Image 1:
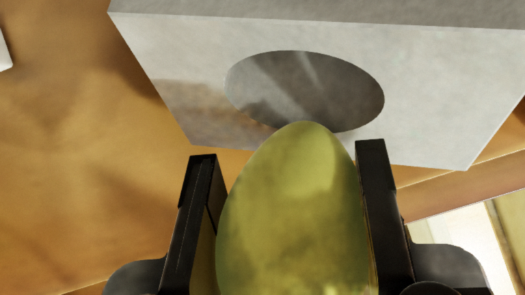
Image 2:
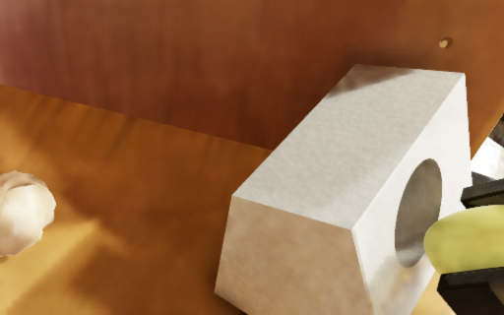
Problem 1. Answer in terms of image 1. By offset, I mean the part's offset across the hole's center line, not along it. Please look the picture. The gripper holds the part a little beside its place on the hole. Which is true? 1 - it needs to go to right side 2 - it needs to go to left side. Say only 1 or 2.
2

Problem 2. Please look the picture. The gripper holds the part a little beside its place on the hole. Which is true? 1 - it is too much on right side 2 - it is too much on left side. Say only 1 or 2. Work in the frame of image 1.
1

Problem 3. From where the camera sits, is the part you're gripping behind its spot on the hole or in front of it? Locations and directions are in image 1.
Behind
